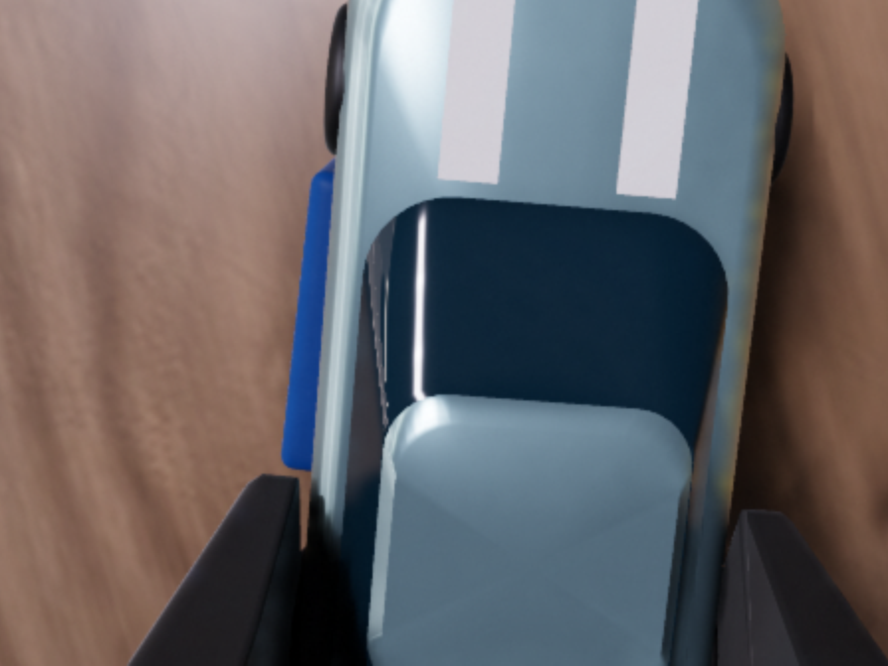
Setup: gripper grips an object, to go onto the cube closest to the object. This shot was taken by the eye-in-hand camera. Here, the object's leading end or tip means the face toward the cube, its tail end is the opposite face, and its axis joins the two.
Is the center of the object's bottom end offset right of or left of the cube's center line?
Right
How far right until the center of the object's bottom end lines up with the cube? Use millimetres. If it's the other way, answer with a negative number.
-6
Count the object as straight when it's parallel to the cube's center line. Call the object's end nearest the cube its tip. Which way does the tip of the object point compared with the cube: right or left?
Left
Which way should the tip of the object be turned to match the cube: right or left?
Right
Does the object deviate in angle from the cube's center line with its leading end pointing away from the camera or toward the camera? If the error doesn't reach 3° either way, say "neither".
neither
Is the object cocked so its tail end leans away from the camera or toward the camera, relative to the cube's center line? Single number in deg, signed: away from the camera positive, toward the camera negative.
1
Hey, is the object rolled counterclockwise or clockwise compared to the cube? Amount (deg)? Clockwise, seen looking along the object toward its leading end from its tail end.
Counterclockwise, 1°
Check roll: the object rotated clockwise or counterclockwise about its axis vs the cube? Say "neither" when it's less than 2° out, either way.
neither
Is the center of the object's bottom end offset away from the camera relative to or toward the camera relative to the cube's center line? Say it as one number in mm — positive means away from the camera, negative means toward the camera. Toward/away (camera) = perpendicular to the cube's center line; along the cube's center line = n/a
-1
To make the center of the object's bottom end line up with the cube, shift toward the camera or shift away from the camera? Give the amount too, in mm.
Away, 1 mm
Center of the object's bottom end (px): (524,349)
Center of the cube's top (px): (446,344)
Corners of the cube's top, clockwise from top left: (304,169), (624,207), (585,515), (273,476)
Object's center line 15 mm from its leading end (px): (535,424)
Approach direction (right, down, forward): [0.03, -0.10, 0.99]
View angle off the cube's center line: 18°
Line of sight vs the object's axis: 19°
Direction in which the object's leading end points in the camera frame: [-0.04, -0.14, 0.99]
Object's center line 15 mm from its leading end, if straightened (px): (520,416)
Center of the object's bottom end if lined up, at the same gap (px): (444,353)
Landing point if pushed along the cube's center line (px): (525,340)
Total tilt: 4°
